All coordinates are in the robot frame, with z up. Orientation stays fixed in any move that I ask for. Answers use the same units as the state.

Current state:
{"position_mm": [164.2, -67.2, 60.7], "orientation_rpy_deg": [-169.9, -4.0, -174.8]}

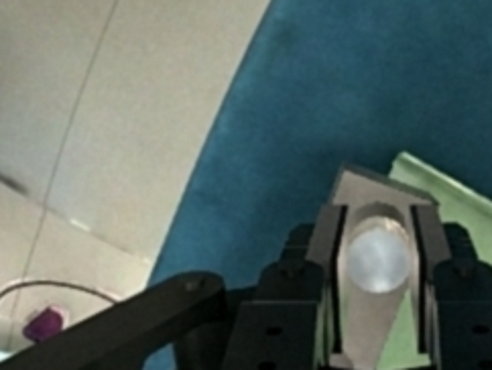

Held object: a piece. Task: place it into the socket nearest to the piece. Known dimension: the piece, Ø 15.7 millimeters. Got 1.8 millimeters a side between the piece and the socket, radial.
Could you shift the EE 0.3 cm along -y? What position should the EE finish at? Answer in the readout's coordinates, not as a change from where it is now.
[164.2, -70.2, 60.7]
